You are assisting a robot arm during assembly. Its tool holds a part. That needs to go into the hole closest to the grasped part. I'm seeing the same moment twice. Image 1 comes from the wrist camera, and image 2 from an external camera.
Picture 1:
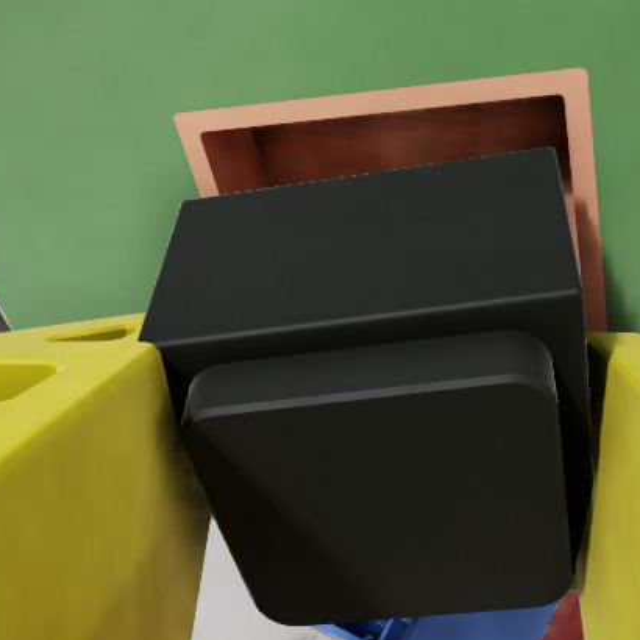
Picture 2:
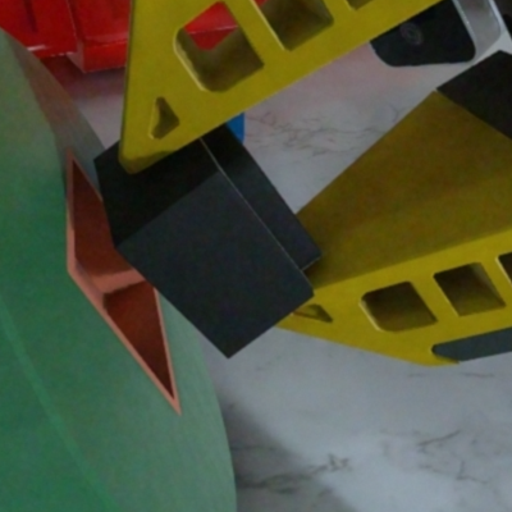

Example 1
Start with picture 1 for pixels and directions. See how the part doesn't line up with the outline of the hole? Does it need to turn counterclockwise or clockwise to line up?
counterclockwise
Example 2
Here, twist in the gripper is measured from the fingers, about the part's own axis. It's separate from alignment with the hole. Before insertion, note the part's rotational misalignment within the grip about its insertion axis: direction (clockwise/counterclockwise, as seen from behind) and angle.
Counterclockwise, 10°
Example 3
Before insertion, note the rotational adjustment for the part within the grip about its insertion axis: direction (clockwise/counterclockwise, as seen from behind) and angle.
Clockwise, 10°
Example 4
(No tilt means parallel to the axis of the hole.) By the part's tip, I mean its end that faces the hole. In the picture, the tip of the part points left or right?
left
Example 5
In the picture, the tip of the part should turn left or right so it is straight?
right
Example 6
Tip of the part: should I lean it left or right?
Right.
